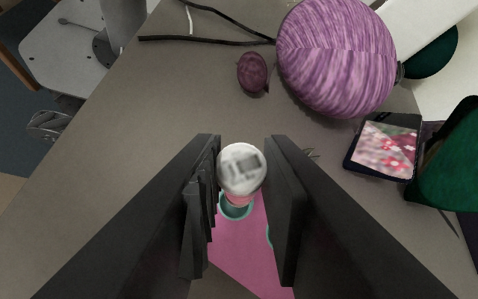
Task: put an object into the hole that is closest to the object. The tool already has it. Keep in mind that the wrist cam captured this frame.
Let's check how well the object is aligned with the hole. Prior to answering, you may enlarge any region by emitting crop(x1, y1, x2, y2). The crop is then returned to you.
crop(200, 150, 300, 250)
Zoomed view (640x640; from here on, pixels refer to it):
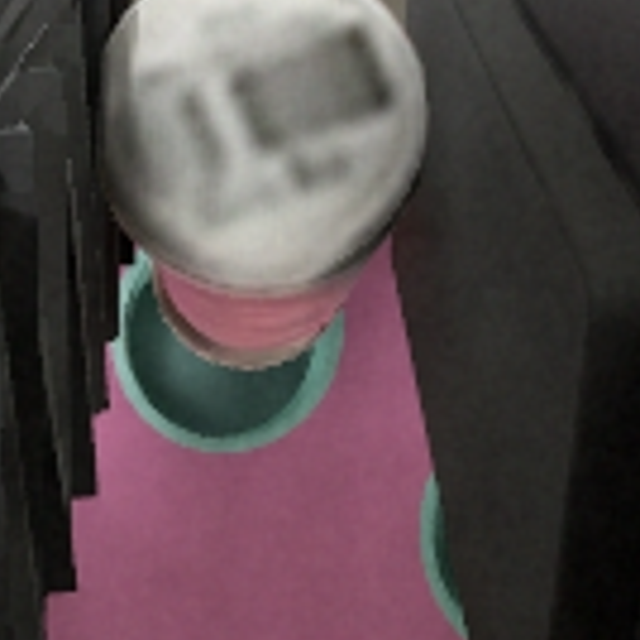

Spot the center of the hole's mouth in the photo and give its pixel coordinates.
(228, 324)

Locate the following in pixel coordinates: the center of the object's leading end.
(251, 263)

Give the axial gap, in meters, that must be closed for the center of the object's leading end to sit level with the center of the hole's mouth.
Can't tell exactly when looking along the axis: about 0.0000 to 0.0130 m. A side view would help.

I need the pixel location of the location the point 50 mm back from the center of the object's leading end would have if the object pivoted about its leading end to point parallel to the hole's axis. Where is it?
(300, 167)

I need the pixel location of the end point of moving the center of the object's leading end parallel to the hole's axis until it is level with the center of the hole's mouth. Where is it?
(248, 269)

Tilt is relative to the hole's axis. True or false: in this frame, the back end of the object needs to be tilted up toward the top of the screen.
False

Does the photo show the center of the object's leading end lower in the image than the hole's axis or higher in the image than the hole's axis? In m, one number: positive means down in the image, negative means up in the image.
-0.0058

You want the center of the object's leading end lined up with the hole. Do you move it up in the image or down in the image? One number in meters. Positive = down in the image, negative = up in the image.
0.0058

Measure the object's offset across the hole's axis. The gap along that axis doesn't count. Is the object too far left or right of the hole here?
right

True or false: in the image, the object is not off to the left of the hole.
True
